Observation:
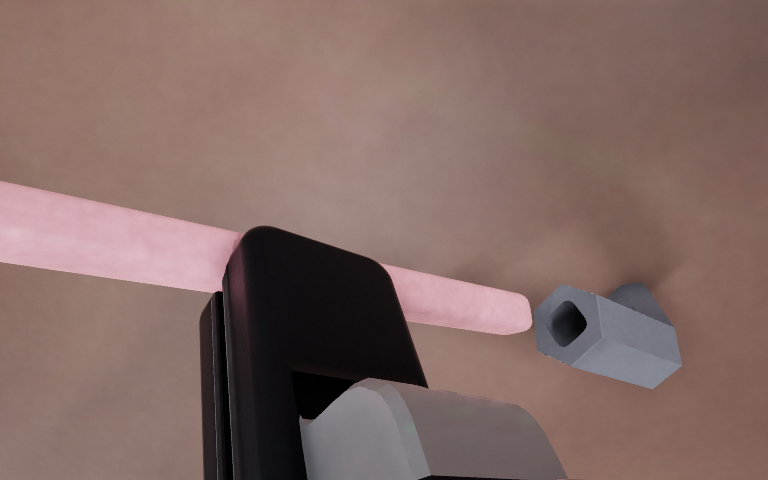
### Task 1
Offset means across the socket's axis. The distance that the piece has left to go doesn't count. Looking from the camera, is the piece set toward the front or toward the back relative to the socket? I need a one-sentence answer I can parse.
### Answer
It is set toward the back.
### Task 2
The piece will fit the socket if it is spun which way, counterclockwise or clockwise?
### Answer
counterclockwise
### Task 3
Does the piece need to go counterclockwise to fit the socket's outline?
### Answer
Yes
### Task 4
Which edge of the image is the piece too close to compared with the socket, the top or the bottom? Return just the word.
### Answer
bottom
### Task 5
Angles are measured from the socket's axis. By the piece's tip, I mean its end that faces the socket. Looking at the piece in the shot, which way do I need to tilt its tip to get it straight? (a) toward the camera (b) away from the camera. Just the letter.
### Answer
a
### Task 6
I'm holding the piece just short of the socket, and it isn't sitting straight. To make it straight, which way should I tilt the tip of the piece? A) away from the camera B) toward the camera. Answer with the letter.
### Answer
B
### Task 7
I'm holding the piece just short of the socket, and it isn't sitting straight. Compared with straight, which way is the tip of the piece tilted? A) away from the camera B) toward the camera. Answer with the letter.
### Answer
A
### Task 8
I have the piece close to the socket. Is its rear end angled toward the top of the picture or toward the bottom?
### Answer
Bottom
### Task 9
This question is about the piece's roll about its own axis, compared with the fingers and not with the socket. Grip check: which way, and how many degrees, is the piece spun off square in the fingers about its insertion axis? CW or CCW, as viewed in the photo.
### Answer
CW 26°
